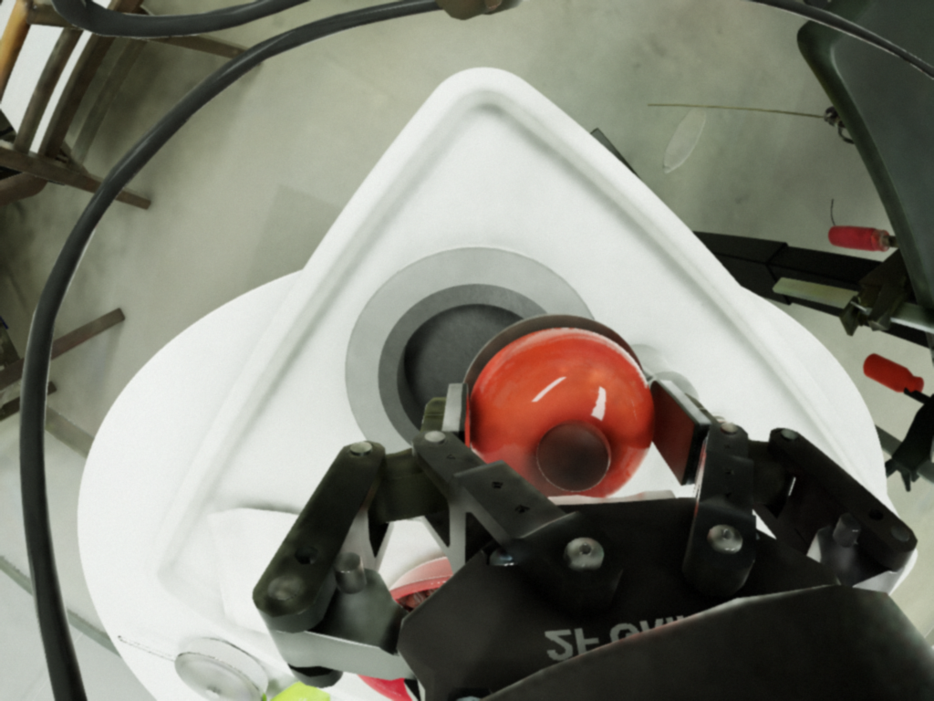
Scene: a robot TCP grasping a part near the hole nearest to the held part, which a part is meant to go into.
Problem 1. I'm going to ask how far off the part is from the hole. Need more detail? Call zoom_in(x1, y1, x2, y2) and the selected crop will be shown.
zoom_in(260, 130, 720, 590)
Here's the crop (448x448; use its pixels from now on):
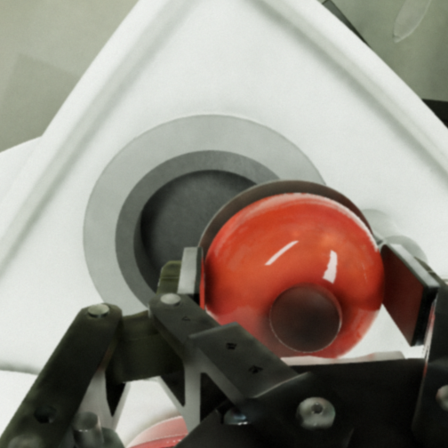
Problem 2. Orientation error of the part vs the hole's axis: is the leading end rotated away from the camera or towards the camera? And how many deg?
1° towards
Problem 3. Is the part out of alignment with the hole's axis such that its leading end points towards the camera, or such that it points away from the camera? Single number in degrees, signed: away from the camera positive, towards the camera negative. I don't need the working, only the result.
-1
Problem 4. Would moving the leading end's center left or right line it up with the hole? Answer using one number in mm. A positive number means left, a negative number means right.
30
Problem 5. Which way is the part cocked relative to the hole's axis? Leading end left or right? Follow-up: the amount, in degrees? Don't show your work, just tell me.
2° right
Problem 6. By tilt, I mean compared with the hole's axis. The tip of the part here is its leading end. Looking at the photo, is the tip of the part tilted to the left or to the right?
To the right.
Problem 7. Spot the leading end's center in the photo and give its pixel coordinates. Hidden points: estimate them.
(287, 268)
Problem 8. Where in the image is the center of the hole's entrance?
(210, 246)
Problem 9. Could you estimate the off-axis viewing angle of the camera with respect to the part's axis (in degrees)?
26
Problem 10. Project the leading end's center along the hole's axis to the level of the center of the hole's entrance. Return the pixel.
(271, 233)
